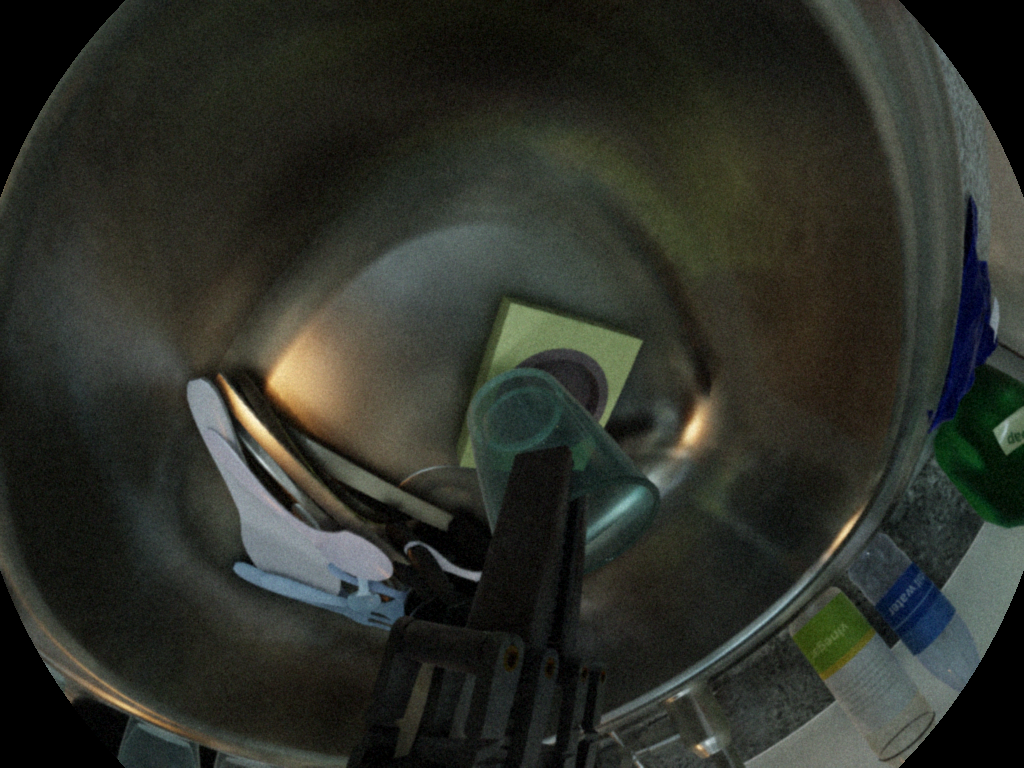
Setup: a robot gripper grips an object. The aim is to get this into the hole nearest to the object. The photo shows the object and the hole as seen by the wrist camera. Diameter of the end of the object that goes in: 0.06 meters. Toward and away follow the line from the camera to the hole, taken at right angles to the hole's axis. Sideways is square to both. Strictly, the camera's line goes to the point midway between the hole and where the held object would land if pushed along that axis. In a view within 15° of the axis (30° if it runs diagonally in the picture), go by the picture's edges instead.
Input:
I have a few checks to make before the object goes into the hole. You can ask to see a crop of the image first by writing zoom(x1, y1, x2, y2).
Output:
zoom(370, 280, 690, 600)
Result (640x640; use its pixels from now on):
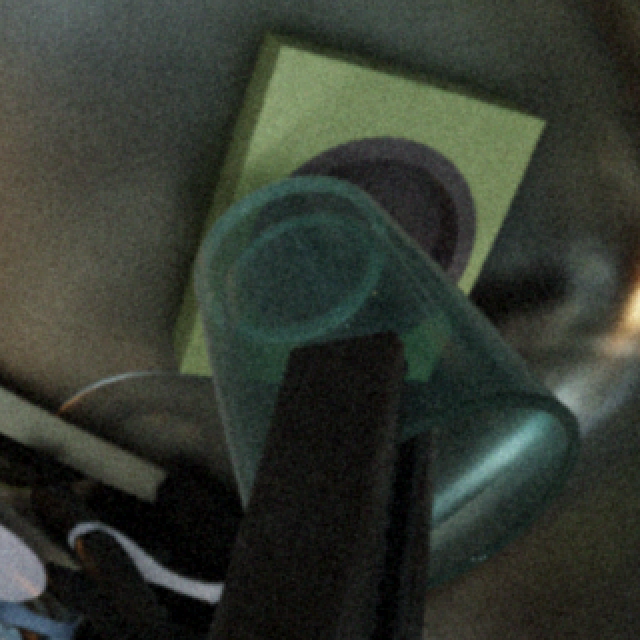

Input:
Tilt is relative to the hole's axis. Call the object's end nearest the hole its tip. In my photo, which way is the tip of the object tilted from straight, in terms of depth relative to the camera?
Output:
Toward the camera

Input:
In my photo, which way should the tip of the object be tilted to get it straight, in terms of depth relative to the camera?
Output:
Away from the camera

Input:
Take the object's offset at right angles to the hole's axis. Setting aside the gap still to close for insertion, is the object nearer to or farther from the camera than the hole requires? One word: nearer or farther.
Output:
nearer
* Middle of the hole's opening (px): (366, 252)
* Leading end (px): (292, 259)
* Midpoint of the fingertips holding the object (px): (364, 386)
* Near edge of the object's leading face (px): (247, 191)
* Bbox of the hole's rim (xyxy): [267, 157, 458, 335]
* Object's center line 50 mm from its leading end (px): (357, 383)
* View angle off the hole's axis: 37 deg
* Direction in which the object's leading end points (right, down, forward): [-0.30, -0.54, 0.79]
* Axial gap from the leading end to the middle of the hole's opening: 5.9 mm
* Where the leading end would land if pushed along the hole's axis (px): (286, 249)
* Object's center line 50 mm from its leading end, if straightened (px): (346, 367)
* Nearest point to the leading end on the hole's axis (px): (373, 261)
